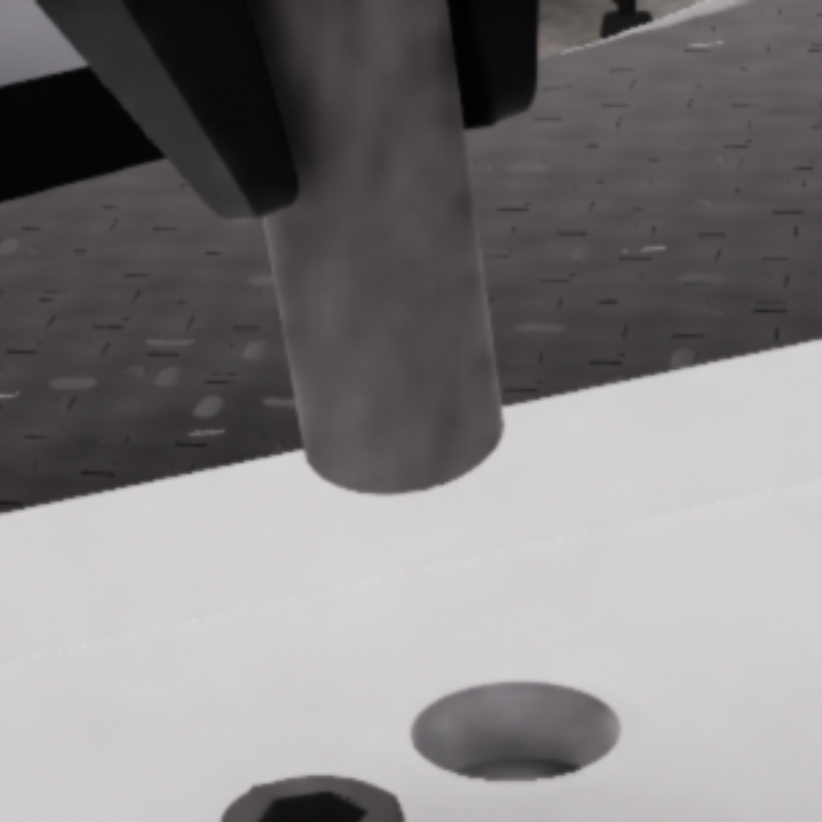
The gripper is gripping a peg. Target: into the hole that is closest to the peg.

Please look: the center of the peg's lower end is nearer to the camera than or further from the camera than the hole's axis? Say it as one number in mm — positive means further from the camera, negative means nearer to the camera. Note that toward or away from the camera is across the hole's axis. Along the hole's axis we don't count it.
+2.3
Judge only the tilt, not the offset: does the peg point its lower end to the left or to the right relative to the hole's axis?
Right
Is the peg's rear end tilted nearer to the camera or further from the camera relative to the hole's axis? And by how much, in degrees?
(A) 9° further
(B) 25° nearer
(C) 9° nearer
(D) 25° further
C
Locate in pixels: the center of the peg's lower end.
x=404, y=441
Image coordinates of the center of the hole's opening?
x=515, y=729
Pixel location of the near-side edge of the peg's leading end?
x=407, y=497
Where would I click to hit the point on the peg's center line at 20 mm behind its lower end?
x=370, y=224
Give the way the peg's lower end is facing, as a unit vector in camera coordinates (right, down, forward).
[0.18, 0.77, 0.61]
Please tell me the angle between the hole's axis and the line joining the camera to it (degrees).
62
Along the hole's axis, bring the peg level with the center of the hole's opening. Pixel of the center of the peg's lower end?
x=417, y=719
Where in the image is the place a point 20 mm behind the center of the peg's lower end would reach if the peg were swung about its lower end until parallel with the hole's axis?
x=394, y=204
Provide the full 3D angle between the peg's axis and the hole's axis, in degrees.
11
